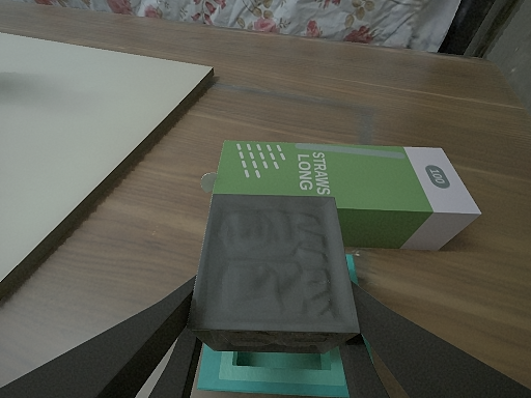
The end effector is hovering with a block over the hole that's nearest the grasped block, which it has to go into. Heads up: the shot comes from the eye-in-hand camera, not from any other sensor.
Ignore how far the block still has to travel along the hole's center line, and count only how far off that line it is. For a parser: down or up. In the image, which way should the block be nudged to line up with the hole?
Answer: down

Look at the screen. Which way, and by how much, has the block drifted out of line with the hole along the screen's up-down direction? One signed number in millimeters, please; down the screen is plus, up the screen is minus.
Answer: -3.9 mm

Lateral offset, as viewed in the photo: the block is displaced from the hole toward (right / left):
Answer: Left

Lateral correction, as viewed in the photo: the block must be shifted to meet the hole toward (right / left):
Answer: Right
